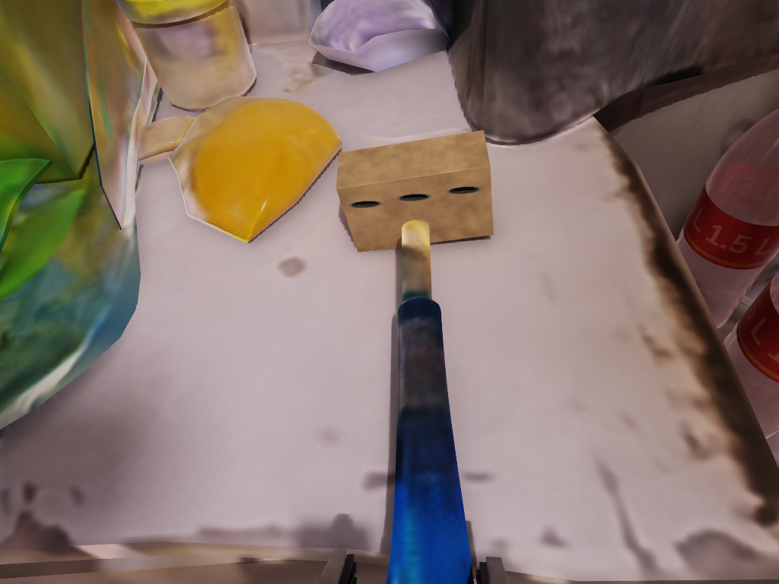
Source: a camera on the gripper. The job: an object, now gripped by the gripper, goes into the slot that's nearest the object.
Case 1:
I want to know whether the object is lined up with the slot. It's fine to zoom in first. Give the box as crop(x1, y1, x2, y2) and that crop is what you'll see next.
crop(340, 180, 480, 320)
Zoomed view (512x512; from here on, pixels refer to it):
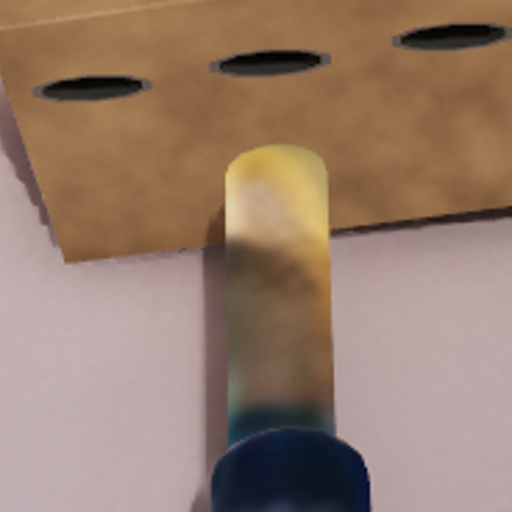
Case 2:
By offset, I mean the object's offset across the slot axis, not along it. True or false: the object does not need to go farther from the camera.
True
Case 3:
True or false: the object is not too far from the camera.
False
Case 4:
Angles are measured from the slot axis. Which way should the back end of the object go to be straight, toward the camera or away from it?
Toward the camera, by 2°.
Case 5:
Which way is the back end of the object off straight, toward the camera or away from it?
Away from the camera, by 2°.
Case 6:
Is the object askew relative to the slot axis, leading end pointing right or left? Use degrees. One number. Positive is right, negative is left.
+1
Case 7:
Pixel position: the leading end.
(275, 145)
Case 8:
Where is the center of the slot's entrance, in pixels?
(270, 63)
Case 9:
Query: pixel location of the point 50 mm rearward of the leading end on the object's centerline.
(283, 460)
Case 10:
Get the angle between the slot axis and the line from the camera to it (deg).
42°
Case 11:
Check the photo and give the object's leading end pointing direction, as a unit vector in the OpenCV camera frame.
[0.01, -0.80, 0.60]
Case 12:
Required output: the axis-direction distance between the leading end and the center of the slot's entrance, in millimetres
14.9 mm
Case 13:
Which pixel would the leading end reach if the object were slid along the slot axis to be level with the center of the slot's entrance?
(271, 67)
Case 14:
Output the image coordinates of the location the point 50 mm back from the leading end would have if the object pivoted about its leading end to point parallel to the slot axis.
(289, 452)
